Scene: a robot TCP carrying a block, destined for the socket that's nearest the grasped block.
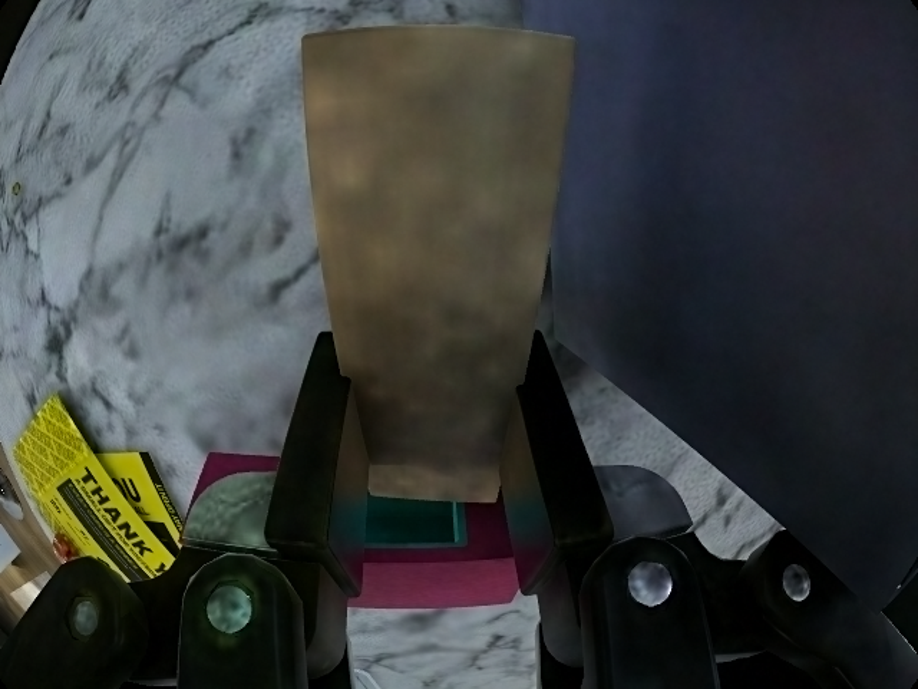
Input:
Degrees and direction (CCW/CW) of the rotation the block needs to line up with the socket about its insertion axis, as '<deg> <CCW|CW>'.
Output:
5 CCW
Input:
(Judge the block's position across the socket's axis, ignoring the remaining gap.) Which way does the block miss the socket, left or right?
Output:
right
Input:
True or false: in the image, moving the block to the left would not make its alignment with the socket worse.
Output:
True
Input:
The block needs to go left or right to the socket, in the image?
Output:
Left
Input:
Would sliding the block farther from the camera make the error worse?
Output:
Yes
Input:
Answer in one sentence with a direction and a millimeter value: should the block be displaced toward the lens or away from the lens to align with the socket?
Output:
It should be displaced 2.4 mm toward the lens.
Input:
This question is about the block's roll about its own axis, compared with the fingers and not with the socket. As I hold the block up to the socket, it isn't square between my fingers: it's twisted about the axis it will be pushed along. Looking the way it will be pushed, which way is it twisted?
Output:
Clockwise
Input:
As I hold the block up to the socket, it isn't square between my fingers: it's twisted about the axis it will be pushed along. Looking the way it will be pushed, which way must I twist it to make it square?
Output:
Counterclockwise
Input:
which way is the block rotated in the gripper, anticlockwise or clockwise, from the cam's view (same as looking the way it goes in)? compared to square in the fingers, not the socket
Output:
clockwise
